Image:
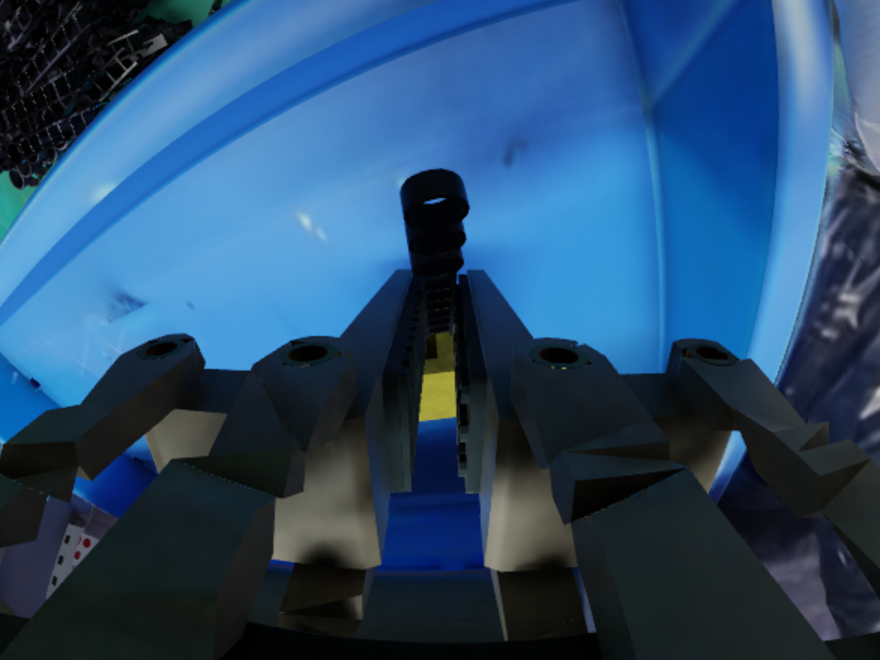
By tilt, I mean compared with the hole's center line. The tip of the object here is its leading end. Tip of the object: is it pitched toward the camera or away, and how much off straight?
Away, 13.3°

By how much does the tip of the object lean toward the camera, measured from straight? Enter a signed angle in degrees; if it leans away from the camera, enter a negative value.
-13.3°

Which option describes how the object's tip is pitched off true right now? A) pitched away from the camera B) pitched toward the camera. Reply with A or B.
A

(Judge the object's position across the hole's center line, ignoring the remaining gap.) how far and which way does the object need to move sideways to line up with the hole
6.8 mm left

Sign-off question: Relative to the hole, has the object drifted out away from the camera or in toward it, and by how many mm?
In toward the camera, 2.7 mm

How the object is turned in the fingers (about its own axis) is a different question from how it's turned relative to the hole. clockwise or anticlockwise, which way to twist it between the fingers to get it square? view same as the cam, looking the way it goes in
clockwise
